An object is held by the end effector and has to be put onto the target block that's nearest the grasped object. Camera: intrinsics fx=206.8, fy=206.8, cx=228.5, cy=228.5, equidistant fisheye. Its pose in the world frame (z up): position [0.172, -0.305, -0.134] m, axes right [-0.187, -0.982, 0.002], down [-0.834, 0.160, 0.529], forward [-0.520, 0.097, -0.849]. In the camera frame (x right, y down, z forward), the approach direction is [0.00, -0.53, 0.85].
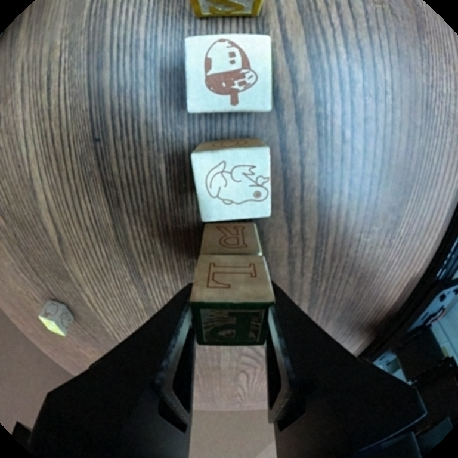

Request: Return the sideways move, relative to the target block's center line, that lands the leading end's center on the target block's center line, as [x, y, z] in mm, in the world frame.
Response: [-1.8, 0.5, 0.0]
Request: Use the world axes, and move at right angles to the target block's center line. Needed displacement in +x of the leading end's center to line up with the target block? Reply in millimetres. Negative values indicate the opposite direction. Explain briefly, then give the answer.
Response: Move right ≈ -0.2 mm, along [-0.17, -0.99, 0.00]
Move away from the camera ≈ 1.8 mm, along [-0.99, 0.17, 0.00]
x: -0.2 × -0.17 + 1.8 × -0.99 = -1.7 mm
=> -1.7
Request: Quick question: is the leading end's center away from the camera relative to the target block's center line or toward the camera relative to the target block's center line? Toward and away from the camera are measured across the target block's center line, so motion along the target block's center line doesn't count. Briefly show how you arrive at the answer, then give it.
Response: Leading end at (231, 279), target block at (230, 277)
Gap along the axis ≈ 3.2 mm
Pushed straight on, it lands at (231, 274)
Its miss has a component of 2.5 px toward the camera
Scale that way ≈ 1.39 px/mm
Offset = 2.5 / 1.39 = 1.8 mm
=> toward
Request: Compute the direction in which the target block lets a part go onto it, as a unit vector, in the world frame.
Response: [0.00, 0.00, -1.00]
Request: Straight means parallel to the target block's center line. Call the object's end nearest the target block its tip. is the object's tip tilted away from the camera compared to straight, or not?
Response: yes
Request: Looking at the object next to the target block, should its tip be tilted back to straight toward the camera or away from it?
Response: Its tip should be tilted back toward the camera.
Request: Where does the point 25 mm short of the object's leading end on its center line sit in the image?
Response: (231, 318)
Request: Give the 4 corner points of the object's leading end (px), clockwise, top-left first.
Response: (199, 253), (264, 254), (258, 299), (202, 299)
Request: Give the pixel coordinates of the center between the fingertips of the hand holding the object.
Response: (231, 297)
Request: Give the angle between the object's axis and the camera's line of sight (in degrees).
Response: 41°
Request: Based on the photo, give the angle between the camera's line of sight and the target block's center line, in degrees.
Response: 45°
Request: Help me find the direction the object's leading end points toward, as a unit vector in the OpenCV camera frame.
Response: [0.00, -0.45, 0.89]
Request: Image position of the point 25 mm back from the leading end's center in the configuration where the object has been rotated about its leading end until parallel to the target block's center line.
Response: (231, 322)
